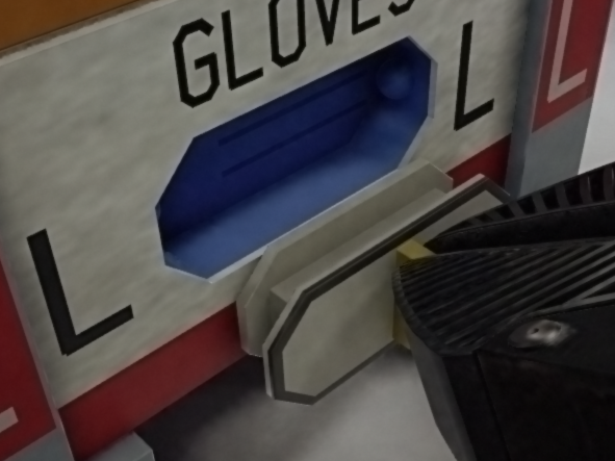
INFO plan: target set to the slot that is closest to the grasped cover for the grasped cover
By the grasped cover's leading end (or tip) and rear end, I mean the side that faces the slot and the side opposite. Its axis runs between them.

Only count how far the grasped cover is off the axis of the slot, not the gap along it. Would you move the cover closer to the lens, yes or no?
Yes

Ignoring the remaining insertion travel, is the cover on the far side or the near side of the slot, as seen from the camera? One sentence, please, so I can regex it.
It is on the far side.

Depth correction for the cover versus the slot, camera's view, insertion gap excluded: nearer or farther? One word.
nearer

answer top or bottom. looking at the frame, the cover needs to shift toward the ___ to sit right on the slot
top

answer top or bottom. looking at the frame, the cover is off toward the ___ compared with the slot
bottom

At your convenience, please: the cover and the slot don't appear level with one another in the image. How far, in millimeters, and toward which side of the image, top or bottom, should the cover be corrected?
Toward the top, 11 mm
